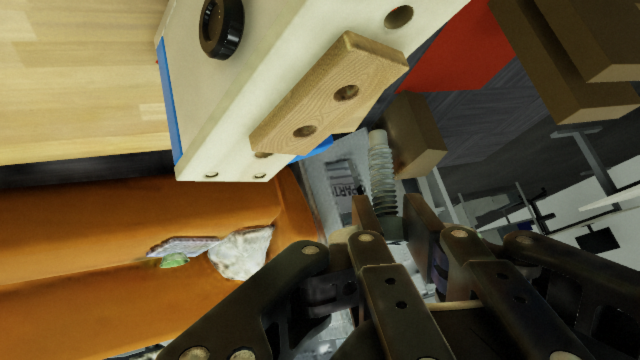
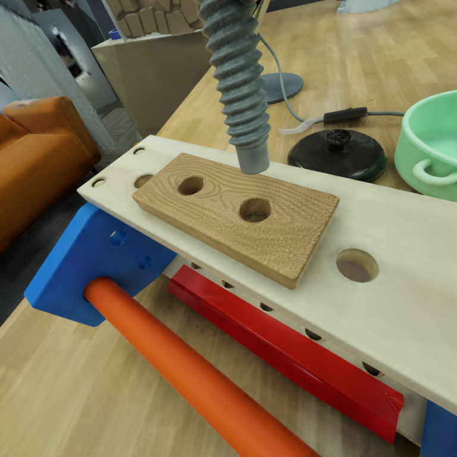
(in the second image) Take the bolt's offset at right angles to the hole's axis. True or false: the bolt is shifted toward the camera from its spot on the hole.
True
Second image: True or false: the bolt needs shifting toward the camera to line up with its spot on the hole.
False
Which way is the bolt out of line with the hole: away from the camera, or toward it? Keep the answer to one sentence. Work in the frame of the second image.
It is out of line toward the camera.
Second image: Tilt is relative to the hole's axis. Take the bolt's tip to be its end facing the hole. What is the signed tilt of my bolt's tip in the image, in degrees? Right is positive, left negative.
4°
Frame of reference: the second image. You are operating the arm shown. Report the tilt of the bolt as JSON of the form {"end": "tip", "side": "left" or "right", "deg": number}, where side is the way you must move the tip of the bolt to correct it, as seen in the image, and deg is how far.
{"end": "tip", "side": "left", "deg": 4}
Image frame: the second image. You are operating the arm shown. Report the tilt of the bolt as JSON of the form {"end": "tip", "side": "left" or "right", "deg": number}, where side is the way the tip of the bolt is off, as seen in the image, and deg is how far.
{"end": "tip", "side": "right", "deg": 4}
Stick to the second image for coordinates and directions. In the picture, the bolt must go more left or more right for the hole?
More left
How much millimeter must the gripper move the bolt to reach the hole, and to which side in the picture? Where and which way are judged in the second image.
2 mm to the left
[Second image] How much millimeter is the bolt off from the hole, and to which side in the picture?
2 mm to the right
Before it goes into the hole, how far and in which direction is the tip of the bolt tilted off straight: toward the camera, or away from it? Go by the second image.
13° toward the camera
